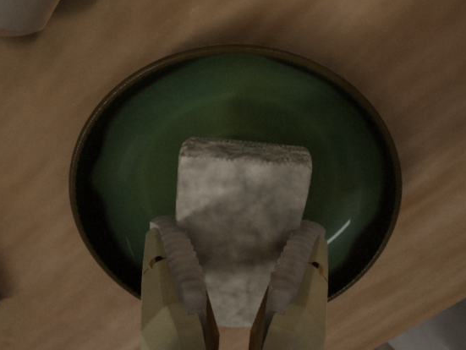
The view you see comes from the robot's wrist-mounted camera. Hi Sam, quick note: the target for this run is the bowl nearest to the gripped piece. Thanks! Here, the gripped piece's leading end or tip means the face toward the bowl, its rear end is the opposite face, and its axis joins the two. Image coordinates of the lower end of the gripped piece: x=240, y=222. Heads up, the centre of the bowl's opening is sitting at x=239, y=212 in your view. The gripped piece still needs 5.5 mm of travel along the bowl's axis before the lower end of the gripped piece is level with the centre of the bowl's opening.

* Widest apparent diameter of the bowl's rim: 319 px
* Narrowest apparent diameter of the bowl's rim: 267 px
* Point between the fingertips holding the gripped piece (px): x=238, y=236
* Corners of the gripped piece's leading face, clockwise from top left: x=190, y=134, x=305, y=145, x=280, y=295, x=183, y=288
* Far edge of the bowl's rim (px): x=235, y=321
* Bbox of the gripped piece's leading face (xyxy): [183, 134, 305, 295]
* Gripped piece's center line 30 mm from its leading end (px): x=238, y=254
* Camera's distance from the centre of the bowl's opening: 22.0 cm
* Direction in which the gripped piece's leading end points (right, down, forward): [-0.04, -0.36, 0.93]
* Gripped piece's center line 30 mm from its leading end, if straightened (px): x=238, y=257
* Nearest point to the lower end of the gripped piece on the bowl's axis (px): x=239, y=218
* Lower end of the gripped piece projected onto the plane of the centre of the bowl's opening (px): x=240, y=217
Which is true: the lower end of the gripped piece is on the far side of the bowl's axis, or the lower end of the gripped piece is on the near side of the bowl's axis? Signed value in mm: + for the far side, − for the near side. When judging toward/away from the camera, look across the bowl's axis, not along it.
3.4
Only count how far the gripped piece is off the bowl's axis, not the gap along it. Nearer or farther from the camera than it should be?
farther
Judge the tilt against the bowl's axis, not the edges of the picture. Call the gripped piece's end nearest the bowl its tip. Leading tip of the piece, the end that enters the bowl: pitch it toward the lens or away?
Toward the lens
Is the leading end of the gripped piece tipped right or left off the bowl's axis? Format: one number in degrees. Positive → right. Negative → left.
1
